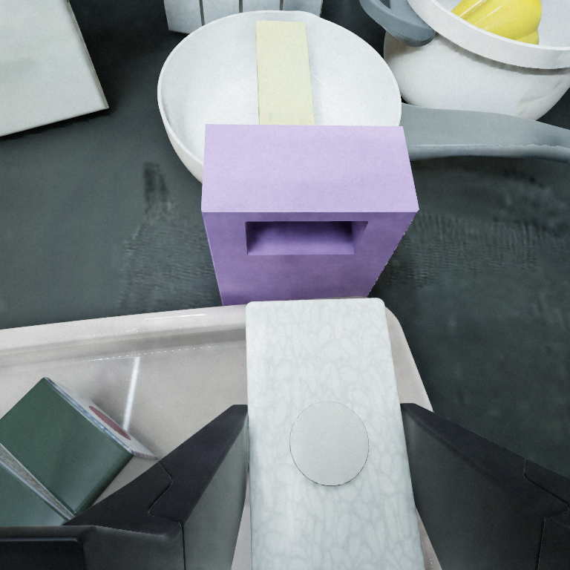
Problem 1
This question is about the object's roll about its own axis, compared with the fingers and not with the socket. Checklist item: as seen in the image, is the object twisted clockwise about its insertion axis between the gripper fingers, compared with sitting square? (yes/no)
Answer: Yes

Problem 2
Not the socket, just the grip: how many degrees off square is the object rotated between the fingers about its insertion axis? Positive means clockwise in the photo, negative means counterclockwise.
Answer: 4°

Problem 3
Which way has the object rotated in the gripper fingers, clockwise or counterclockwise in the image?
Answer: Clockwise

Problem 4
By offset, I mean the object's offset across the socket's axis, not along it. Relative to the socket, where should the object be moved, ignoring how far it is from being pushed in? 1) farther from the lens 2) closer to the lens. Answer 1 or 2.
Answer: 1

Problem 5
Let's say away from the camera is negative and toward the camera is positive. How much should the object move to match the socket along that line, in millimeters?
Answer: -6.4 mm

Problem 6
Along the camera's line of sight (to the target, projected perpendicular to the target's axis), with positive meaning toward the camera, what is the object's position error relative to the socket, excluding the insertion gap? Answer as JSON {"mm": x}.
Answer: {"mm": 6.4}
